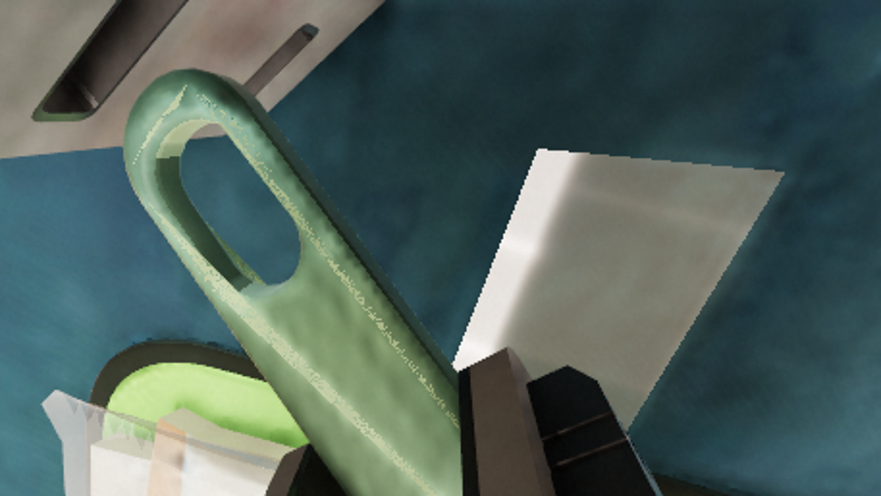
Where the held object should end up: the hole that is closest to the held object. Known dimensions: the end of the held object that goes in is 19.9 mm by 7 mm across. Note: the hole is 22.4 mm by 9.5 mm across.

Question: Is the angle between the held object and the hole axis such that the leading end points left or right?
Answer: Right
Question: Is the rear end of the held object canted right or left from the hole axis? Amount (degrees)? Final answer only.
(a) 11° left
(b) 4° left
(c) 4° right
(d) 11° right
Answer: b
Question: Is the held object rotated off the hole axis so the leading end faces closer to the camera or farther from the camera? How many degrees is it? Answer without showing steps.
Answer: Farther, 2°
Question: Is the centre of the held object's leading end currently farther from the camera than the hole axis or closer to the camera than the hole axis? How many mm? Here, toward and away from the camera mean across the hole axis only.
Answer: Closer, 0.4 mm
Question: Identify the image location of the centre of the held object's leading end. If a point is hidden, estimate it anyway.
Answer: [157, 89]
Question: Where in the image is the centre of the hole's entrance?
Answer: [118, 47]
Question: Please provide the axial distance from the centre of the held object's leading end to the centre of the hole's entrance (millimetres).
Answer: 6.0 mm
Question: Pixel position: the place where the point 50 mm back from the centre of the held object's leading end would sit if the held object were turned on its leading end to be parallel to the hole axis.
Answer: [399, 407]
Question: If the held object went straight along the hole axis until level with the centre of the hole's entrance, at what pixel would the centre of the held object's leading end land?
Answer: [122, 42]
